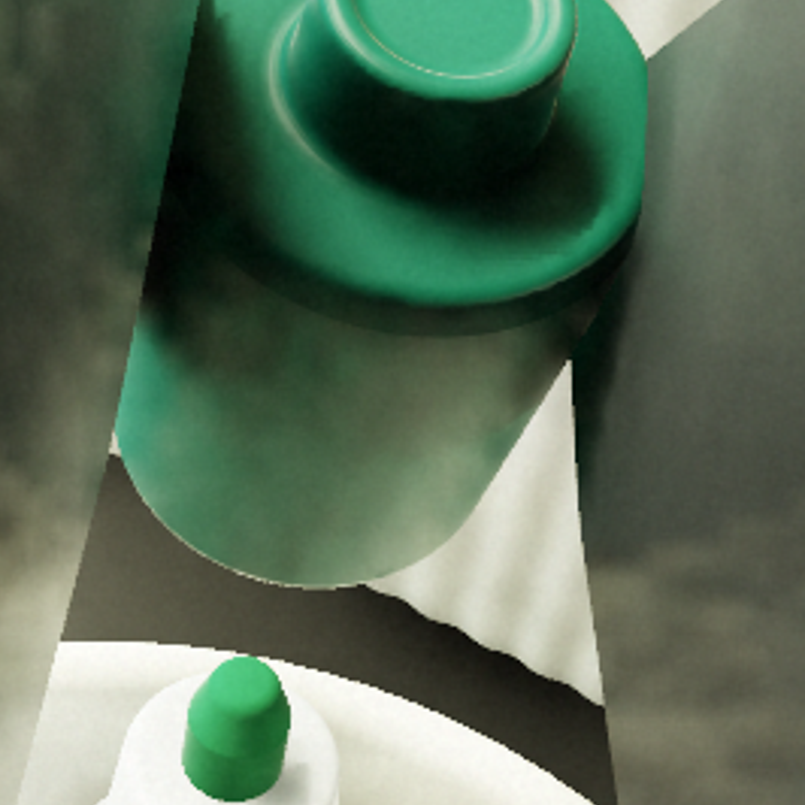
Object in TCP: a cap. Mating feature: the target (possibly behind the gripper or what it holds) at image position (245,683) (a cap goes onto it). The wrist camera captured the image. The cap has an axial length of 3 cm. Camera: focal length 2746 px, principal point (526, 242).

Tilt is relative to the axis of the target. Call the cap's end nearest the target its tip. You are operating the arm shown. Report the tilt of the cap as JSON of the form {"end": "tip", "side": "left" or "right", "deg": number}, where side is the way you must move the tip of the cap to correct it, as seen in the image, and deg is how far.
{"end": "tip", "side": "right", "deg": 3.0}
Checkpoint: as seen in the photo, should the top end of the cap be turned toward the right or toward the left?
left
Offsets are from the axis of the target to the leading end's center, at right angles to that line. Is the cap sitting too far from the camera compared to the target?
Yes
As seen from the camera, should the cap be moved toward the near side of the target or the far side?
near
